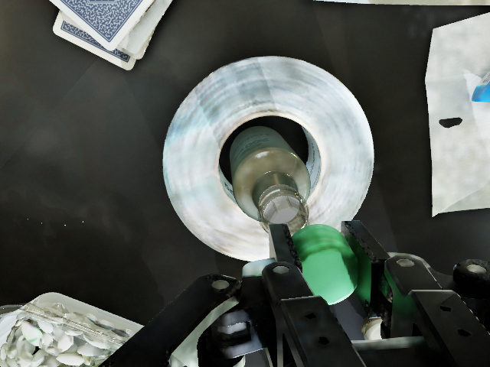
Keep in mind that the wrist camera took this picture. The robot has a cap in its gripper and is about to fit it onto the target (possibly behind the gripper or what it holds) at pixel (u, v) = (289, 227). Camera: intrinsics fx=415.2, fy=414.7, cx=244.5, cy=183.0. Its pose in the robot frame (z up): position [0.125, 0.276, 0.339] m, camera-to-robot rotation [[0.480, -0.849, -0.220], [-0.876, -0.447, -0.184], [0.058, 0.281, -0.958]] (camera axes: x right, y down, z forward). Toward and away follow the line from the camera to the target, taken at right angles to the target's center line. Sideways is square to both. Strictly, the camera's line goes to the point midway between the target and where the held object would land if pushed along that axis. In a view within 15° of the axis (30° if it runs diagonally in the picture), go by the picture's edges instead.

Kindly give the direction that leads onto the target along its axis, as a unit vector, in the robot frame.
[0.00, 0.00, -1.00]
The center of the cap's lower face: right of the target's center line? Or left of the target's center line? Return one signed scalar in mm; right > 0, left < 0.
6
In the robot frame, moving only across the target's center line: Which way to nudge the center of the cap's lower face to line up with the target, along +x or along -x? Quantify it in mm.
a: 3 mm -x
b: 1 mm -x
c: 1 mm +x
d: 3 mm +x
a
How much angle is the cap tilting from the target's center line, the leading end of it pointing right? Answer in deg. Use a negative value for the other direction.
1.9
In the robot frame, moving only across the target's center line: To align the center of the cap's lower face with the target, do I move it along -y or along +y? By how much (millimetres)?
6 mm +y
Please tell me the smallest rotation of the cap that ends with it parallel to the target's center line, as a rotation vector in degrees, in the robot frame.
[-1, 3, 0]
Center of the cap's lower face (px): [316, 252]
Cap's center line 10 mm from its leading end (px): [321, 265]
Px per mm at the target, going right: 2.2
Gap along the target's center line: 27 mm
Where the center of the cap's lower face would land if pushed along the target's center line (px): [303, 226]
